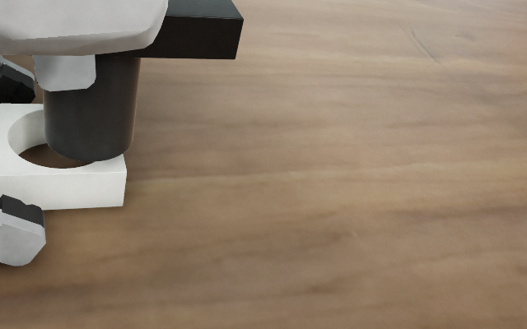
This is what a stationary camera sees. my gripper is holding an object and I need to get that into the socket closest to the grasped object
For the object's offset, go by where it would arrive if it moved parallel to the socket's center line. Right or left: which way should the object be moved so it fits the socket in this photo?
left
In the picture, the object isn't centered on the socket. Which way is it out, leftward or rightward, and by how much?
Rightward, 11.2 mm
